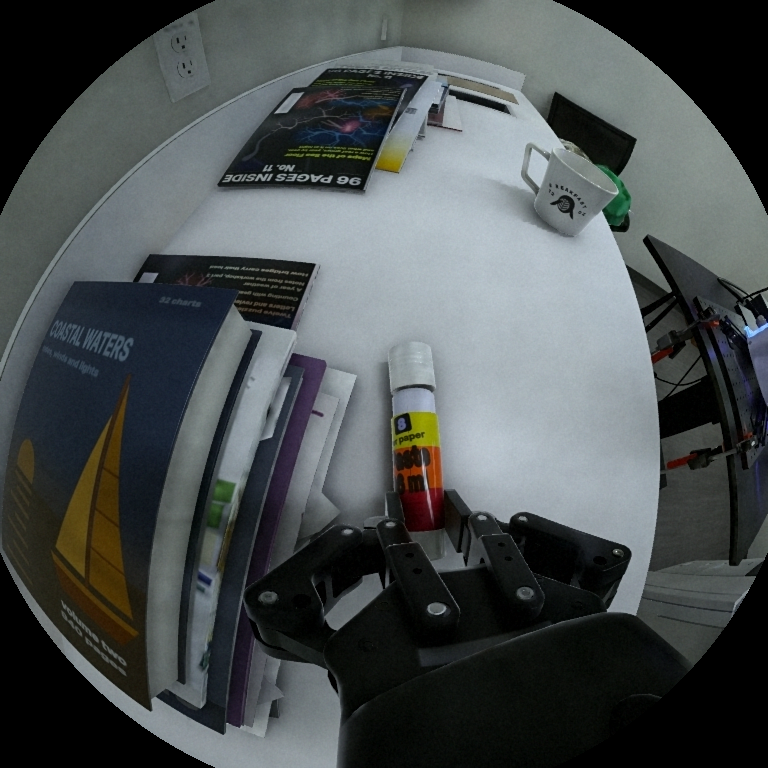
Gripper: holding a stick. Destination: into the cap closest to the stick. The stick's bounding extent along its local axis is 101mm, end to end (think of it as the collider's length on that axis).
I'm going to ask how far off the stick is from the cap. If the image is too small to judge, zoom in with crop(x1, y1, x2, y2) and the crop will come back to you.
crop(320, 310, 510, 500)
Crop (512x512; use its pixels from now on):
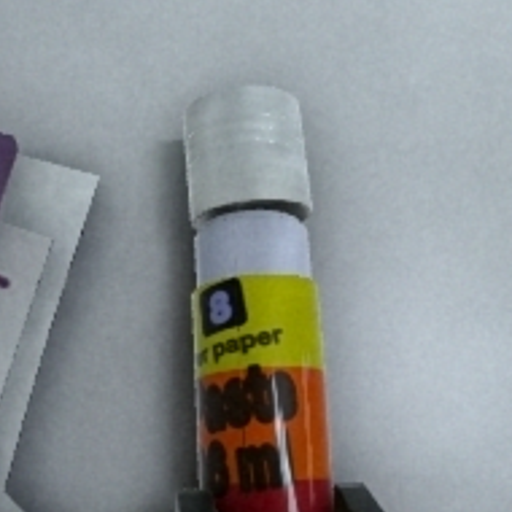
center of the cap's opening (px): (252, 220)
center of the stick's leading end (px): (250, 227)
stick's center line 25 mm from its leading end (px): (257, 329)
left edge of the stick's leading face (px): (199, 231)
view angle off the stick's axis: 69.6°
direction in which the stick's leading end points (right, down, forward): [-0.03, -0.92, 0.39]
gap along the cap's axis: 1.3 mm
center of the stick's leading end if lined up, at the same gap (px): (252, 225)
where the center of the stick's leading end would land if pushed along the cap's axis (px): (250, 222)

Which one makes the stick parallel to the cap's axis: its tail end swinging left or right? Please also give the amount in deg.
right, 1.4°

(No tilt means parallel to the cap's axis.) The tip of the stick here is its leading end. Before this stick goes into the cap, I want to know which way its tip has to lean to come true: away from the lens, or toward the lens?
Toward the lens

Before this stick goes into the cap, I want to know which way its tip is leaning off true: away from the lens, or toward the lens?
Away from the lens
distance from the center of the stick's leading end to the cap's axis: 1.6 mm
